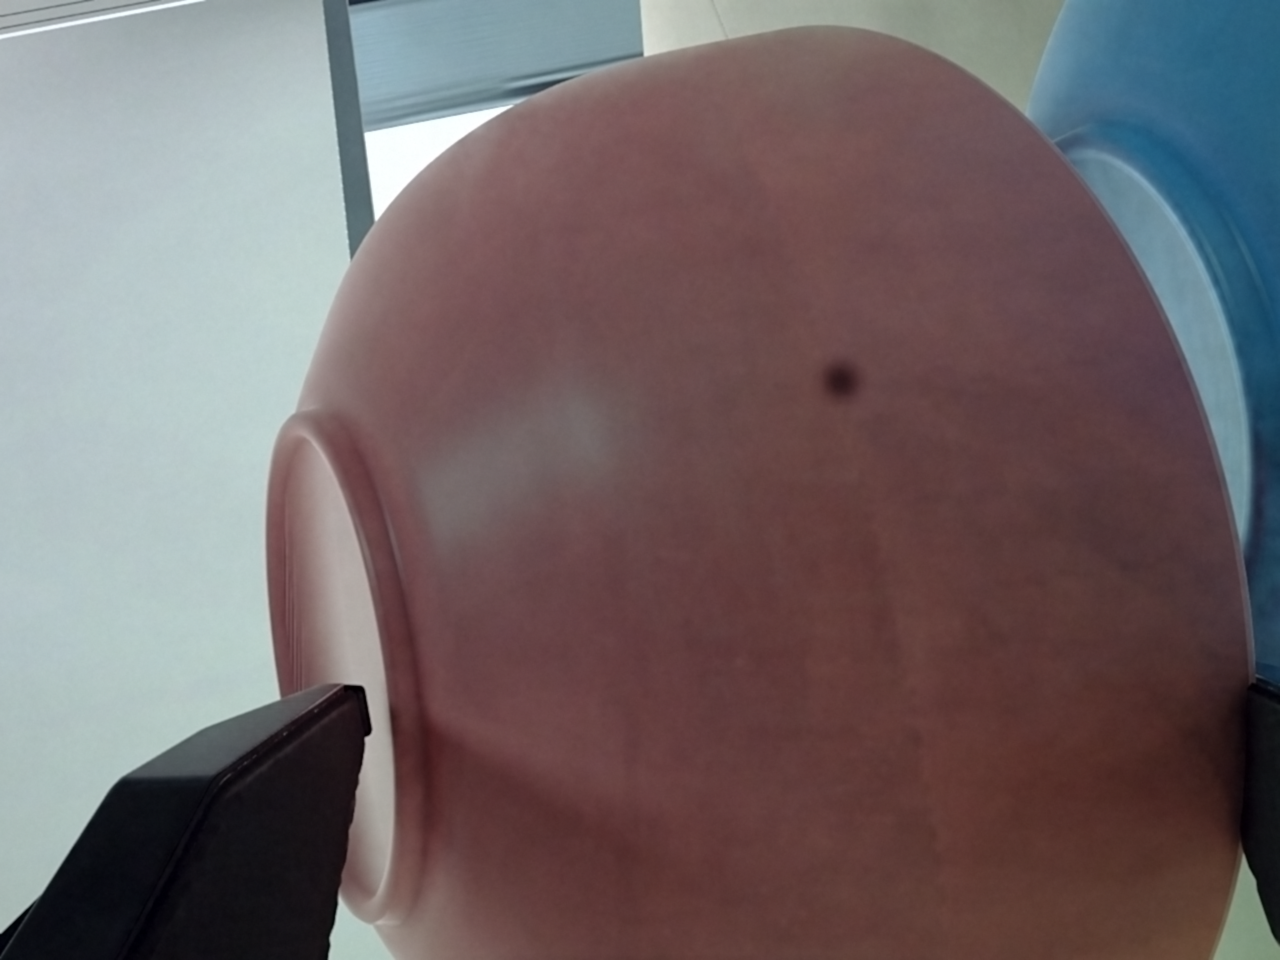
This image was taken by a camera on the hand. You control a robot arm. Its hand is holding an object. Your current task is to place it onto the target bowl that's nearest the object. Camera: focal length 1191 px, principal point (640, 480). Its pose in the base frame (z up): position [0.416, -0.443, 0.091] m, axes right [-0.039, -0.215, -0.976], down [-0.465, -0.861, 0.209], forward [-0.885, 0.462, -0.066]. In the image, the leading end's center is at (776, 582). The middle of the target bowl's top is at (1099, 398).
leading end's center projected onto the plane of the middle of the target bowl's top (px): (1010, 531)

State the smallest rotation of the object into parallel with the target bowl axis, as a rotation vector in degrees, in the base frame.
[-7, -23, 0]
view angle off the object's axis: 56 degrees
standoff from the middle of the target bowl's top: 31.2 mm

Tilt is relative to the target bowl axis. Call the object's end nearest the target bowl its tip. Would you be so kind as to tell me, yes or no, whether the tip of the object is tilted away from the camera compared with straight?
Yes

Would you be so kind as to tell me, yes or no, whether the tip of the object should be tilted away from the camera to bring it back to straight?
No

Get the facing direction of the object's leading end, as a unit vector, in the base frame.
[-0.40, 0.12, -0.91]

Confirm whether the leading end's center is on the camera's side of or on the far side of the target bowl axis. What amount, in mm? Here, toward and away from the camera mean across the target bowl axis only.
33.4 mm to the far side

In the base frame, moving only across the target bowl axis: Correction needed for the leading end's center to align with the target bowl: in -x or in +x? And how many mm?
35.6 mm +x

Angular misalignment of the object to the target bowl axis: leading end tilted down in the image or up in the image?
down
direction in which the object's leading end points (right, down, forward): [0.88, -0.11, 0.47]

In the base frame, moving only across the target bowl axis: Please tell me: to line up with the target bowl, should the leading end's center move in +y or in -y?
-y
